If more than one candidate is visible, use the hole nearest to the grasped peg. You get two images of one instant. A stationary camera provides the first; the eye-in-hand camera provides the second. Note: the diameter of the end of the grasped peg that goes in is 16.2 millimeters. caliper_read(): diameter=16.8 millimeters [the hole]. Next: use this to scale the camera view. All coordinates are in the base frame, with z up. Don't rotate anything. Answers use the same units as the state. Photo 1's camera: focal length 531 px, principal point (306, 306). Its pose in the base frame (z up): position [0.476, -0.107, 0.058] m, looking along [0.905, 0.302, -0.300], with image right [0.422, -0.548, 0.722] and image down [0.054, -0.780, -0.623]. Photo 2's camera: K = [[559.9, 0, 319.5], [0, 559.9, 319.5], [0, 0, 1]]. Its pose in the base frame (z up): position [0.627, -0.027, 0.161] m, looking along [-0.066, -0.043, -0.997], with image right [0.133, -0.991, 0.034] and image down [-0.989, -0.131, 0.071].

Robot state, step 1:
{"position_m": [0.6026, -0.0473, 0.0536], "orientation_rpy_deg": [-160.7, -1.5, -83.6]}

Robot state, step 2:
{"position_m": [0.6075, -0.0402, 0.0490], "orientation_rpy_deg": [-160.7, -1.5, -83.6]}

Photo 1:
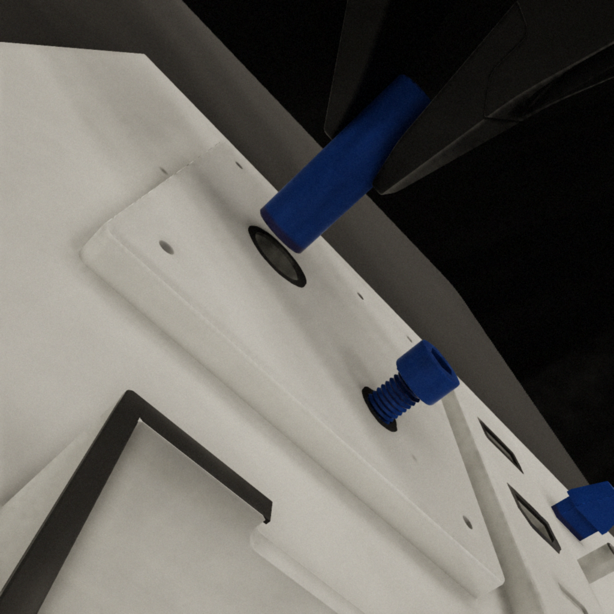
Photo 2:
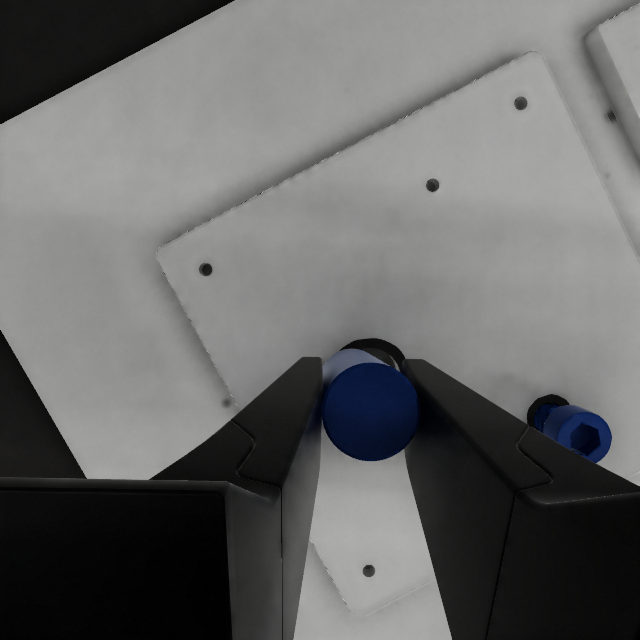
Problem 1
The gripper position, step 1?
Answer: [0.6026, -0.0473, 0.0536]
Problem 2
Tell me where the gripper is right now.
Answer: [0.6075, -0.0402, 0.0490]
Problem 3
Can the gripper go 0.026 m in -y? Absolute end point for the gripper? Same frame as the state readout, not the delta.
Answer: [0.6075, -0.0662, 0.0490]
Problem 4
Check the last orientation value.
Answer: [-160.7, -1.5, -83.6]
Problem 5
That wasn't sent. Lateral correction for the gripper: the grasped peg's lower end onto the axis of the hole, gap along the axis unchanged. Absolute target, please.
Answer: [0.6074, -0.0451, 0.0490]
